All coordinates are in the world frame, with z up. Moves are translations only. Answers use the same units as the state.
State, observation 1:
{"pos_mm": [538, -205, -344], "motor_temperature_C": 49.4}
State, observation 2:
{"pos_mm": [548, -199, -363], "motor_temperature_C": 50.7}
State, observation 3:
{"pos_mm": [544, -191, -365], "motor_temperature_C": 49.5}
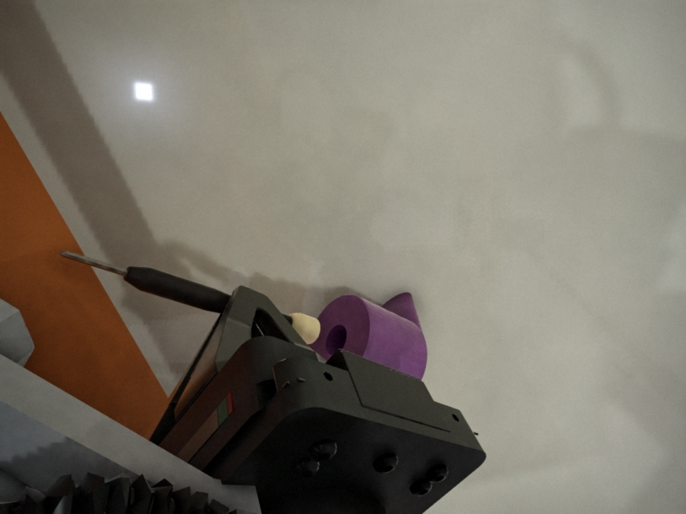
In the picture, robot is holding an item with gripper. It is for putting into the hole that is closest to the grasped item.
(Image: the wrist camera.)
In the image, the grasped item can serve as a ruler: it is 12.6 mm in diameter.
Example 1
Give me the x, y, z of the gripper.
[544, -191, -365]
